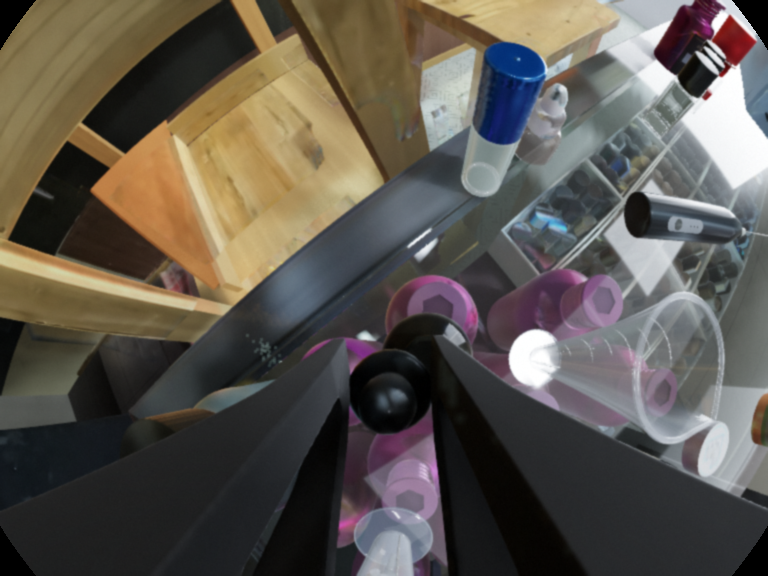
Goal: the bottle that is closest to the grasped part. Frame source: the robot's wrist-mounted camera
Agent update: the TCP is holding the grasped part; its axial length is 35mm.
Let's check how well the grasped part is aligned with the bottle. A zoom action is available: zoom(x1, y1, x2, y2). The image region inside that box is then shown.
zoom(280, 300, 490, 510)
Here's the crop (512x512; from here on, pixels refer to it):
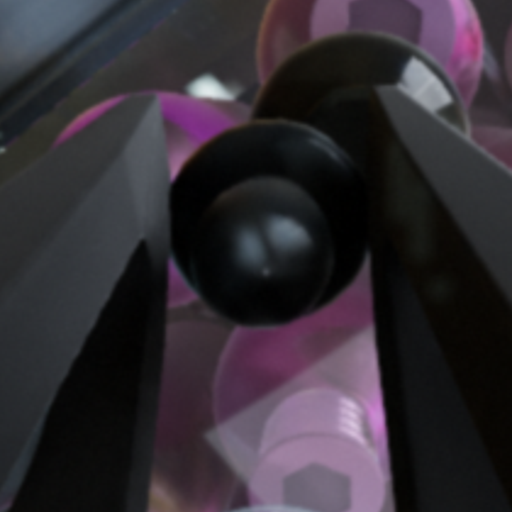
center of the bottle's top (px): (362,152)
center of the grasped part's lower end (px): (271,209)
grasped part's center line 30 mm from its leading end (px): (260,260)
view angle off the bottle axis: 4°
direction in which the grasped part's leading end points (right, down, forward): [0.05, 0.17, 0.98]

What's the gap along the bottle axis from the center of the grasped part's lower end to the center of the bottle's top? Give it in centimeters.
Unclear when looking along the axis: about 0 to 1 cm. A look from the side would help.
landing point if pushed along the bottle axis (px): (273,206)

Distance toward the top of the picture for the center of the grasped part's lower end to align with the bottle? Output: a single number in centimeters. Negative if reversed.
0.7

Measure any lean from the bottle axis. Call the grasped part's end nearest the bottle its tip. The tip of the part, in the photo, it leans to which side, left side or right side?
left

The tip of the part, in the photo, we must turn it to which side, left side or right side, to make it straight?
right

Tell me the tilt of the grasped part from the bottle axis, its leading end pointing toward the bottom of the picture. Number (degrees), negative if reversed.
0

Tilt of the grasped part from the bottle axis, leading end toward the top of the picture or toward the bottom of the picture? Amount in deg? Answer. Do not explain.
0°
